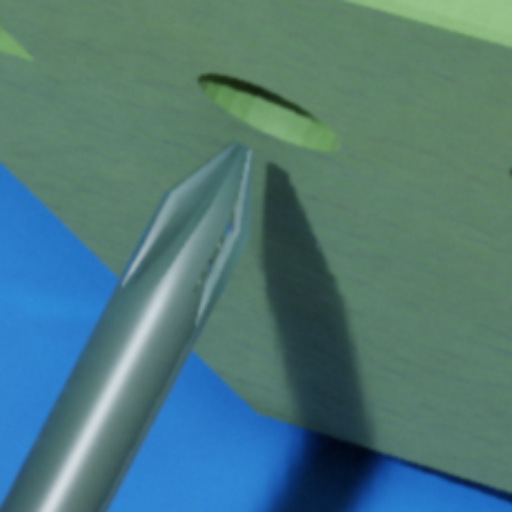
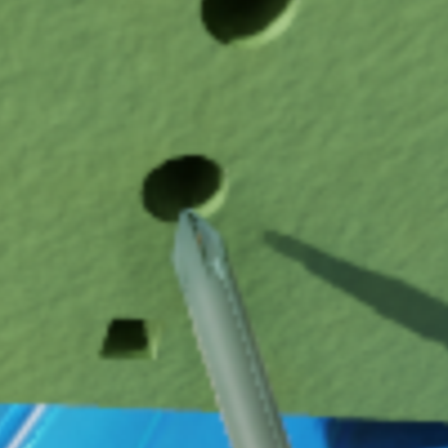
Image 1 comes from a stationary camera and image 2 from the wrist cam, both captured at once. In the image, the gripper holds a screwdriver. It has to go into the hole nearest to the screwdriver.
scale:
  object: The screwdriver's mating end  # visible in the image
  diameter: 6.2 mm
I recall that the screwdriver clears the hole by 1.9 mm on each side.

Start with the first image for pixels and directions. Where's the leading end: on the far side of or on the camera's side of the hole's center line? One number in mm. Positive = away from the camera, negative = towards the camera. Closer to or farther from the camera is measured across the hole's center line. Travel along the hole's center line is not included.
-0.1
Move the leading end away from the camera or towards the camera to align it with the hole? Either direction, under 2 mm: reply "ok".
ok
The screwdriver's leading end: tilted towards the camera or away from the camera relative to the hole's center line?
towards
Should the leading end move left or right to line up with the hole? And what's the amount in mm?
right, 0.6 mm
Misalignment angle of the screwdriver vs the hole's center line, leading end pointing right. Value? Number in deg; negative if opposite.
1
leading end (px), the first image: [243, 146]
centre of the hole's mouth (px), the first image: [269, 112]
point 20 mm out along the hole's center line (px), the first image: [133, 389]
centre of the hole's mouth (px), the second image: [185, 190]
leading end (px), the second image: [186, 211]
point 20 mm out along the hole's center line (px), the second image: [227, 335]
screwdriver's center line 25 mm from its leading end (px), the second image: [249, 407]
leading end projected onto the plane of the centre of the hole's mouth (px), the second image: [180, 192]
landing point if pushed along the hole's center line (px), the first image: [261, 108]
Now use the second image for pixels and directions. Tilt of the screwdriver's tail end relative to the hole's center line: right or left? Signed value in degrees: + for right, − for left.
1
